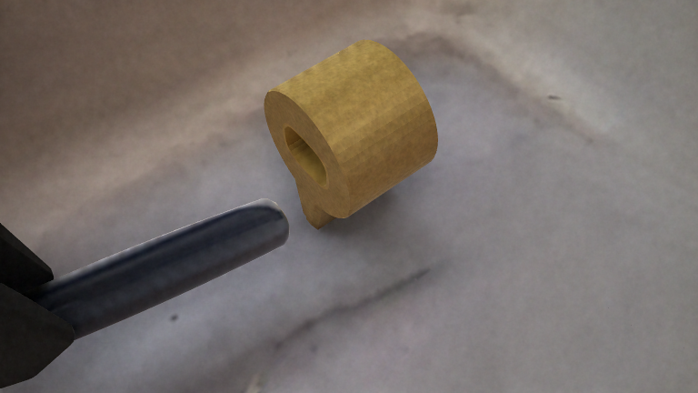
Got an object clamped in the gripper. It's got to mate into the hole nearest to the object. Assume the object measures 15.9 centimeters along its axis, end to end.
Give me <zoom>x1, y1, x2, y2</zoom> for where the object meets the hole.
<zoom>20, 13, 400, 393</zoom>
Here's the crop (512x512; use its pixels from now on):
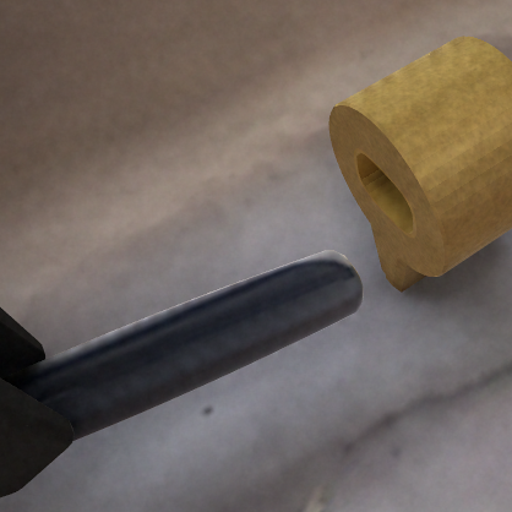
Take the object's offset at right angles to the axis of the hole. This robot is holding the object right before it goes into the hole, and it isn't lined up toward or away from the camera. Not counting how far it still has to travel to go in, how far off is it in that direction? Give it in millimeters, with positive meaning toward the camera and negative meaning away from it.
+3.5 mm
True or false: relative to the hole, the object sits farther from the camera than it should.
False
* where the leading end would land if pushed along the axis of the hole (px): (418, 235)
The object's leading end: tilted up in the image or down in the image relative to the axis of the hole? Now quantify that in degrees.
down, 9°
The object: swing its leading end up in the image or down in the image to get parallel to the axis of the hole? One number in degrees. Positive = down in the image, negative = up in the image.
-9
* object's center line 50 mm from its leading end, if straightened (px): (98, 439)
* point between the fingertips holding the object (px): (32, 416)
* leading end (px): (356, 274)
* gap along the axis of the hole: 13.8 mm
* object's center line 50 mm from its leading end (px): (74, 394)
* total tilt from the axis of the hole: 9°
